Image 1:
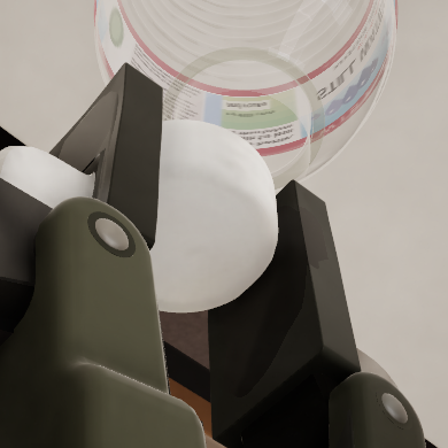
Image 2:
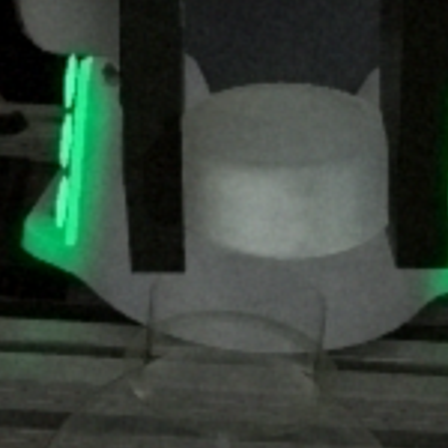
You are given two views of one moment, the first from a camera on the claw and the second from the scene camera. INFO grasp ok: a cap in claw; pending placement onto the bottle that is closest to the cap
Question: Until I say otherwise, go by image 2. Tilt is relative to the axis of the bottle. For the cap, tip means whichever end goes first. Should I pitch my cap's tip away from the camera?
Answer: No.
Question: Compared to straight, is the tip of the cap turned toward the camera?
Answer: No
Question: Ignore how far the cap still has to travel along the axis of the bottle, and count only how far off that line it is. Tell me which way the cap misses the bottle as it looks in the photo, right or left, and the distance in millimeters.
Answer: Right, 4 millimeters
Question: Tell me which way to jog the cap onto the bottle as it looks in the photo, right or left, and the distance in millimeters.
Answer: Left, 4 millimeters
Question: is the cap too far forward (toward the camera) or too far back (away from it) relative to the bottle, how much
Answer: too far back, 8 mm
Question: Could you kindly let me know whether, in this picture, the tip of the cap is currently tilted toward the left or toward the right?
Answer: The tip is tilted toward the right.
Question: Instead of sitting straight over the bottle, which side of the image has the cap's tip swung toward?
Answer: Right
